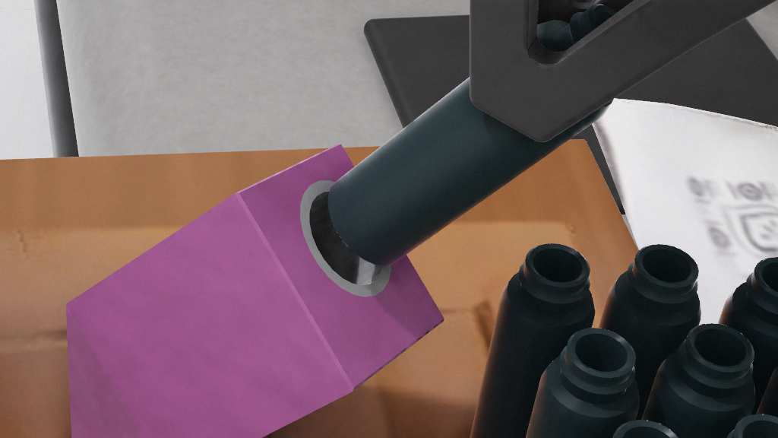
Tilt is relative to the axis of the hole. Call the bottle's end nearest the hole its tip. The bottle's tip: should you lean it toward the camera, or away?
toward
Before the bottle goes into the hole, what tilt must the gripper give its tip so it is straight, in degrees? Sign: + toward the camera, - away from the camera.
+2°
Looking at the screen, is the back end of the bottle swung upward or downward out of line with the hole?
upward
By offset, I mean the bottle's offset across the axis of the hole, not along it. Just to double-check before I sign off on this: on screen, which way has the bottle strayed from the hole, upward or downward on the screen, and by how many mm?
Upward, 1 mm
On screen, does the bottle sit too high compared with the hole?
Yes
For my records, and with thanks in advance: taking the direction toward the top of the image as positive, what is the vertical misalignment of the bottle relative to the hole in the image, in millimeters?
+1 mm
